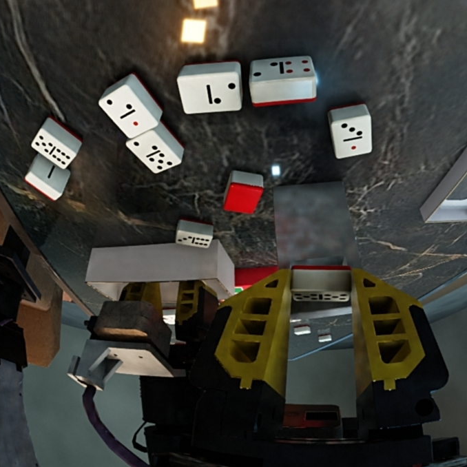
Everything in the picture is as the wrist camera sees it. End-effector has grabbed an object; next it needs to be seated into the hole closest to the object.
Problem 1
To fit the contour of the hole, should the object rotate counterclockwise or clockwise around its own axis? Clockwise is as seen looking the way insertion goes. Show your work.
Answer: Across its leading end, its midline runs from [294, 289] to [348, 289]
Matched to the hole, that would run from [294, 293] to [347, 285]
So it's rolled about 9° clockwise
Answer: counterclockwise

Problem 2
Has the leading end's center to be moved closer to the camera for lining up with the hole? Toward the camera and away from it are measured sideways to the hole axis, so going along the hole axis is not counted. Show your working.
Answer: Leading end at [321, 289], hole at [319, 271]
Gap along the axis ≈ 10.3 mm
Pushed straight in, it lands at [320, 295]
Its miss has a component of 23.5 px closer to the camera
Scale that way ≈ 1.61 px/mm
Offset = 23.5 / 1.61 = 14.6 mm
Answer: no

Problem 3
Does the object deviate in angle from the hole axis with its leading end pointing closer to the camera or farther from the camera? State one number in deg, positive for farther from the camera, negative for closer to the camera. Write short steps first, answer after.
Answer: If it were straight, the object would be seen about 19° from end-on
It's seen about 15° from end-on
Its back end leans 19 - 15 = 4° closer to the camera, so its leading end points farther from the camera
Answer: 4

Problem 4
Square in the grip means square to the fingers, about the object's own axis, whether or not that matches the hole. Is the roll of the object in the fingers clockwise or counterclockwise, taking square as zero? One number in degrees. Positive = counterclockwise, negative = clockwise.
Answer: -1
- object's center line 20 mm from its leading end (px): [320, 279]
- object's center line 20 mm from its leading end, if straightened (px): [323, 276]
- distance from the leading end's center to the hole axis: 14.8 mm
